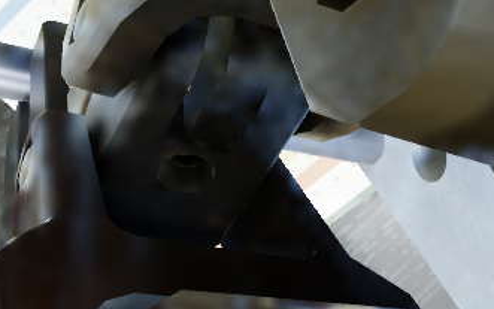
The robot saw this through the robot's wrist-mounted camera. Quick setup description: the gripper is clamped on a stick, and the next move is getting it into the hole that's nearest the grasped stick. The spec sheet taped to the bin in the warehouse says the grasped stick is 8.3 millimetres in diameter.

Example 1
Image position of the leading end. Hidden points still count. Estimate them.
(374, 144)
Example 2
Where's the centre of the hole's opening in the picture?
(428, 155)
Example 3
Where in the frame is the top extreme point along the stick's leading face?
(375, 123)
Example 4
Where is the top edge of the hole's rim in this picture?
(425, 127)
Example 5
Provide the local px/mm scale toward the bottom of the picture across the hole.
5.0
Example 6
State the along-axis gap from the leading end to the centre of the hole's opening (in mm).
15
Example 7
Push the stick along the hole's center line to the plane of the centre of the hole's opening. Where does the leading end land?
(433, 140)
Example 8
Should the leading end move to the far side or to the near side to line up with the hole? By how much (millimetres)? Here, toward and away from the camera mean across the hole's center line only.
2 mm to the far side
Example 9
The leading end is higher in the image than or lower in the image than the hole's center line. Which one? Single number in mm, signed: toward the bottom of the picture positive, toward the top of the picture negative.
-3
